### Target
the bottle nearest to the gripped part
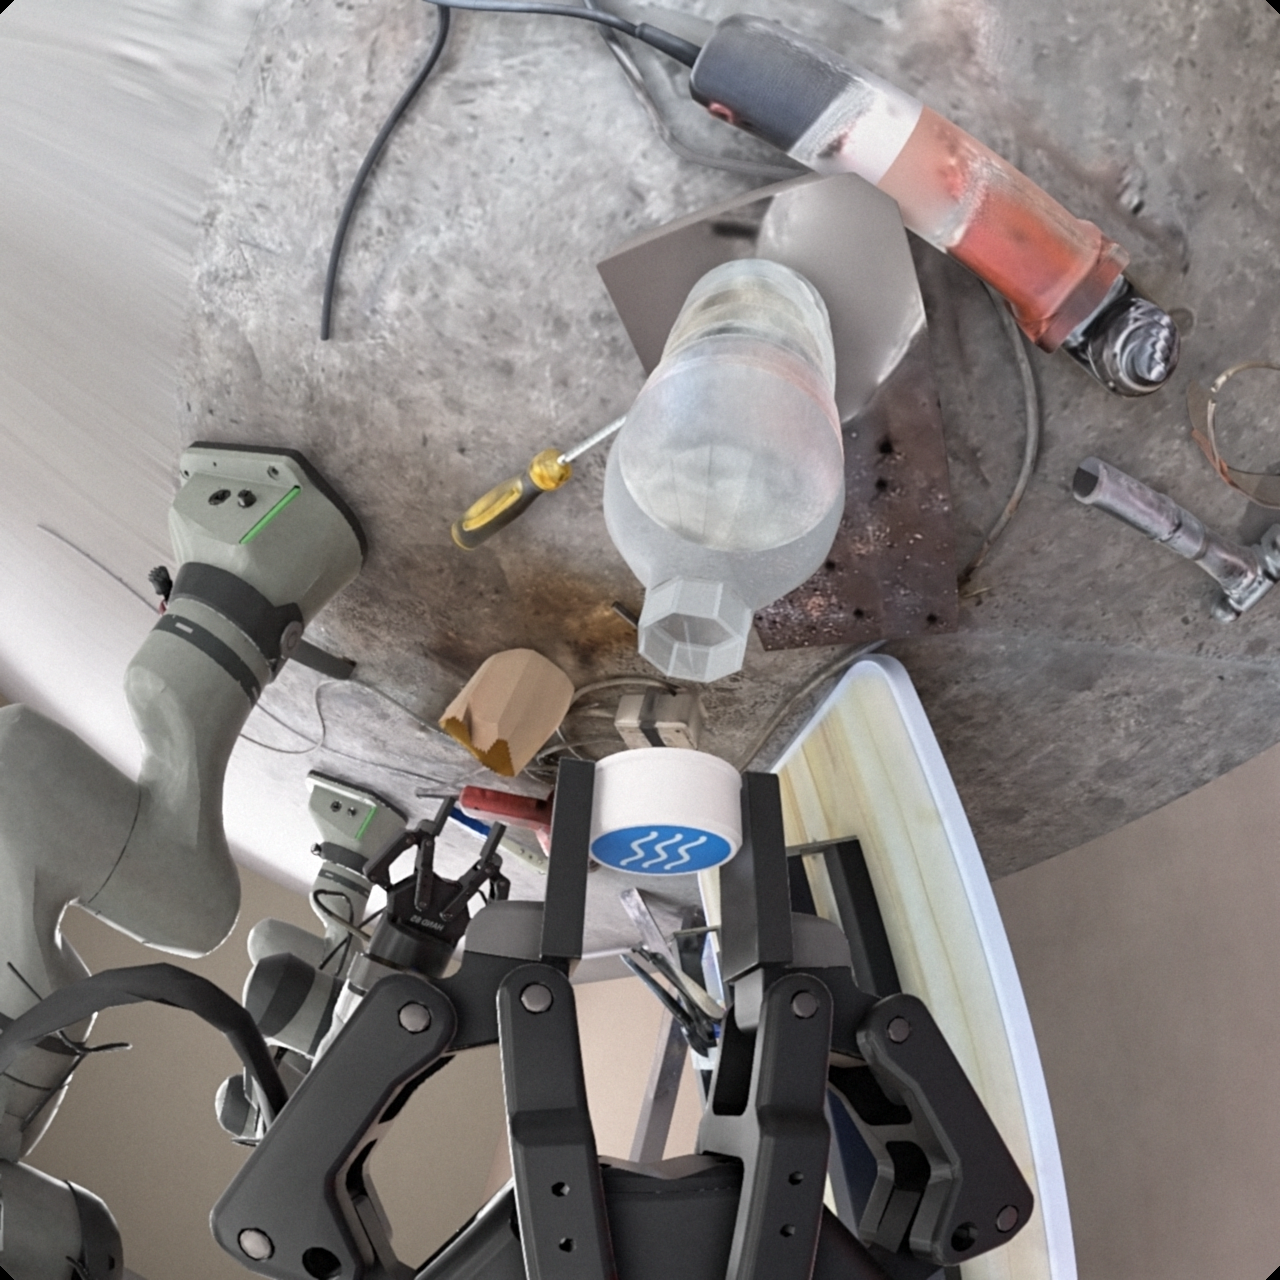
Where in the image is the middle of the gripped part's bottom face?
x=662, y=787

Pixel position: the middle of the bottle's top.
x=690, y=647

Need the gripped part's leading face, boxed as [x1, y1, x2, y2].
[583, 747, 741, 818]

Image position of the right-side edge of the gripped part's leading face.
x=740, y=790

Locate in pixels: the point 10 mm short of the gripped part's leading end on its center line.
x=661, y=832

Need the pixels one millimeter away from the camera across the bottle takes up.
2.8

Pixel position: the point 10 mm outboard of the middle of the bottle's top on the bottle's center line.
x=683, y=682

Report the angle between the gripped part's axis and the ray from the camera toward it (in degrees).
63°

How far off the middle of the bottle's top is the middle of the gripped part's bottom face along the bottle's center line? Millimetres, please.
34 mm

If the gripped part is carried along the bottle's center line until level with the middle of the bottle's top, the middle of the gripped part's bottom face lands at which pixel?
x=690, y=656

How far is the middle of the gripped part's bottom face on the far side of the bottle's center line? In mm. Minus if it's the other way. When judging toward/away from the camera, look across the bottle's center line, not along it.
3

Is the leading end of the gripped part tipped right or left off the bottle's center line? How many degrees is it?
left, 11°

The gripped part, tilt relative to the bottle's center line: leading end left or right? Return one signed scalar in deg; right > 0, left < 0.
-11
